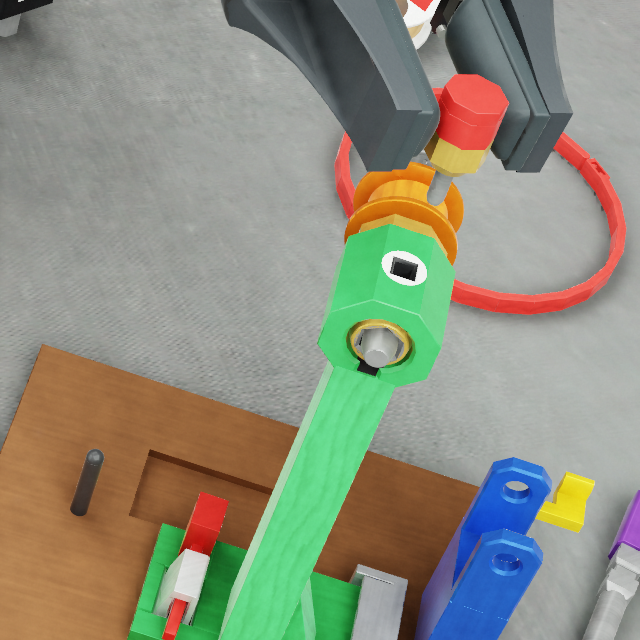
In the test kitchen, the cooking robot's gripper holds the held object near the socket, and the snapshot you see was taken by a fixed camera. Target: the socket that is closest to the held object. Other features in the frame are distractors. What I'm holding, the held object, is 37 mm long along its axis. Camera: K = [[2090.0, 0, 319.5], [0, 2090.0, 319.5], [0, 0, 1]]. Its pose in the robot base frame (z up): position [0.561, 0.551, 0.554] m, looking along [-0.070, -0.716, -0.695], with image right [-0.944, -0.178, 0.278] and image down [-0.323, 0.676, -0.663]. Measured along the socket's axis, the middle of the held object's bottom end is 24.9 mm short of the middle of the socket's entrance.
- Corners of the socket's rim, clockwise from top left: (394, 256), (417, 264), (413, 280), (391, 272)
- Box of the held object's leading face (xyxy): [424, 196, 441, 208]
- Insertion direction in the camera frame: [-0.28, 0.66, 0.70]
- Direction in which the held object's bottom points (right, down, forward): [-0.27, 0.71, 0.65]
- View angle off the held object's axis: 54 degrees
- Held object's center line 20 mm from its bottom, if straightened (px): (457, 148)
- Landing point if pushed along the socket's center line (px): (404, 266)
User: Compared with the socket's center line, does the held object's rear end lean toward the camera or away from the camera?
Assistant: Away
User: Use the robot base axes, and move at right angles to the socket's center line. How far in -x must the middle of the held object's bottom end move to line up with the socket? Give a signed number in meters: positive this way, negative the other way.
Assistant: 0.0001
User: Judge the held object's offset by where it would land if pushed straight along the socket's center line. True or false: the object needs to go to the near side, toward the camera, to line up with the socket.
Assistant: True
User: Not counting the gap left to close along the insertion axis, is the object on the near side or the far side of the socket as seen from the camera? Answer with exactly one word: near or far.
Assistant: far
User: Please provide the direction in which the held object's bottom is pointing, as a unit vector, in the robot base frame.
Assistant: [-0.02, 0.06, -1.00]
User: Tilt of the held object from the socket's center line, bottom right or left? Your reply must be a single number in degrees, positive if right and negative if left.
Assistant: 2
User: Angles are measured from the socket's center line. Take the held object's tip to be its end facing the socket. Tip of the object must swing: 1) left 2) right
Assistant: 1
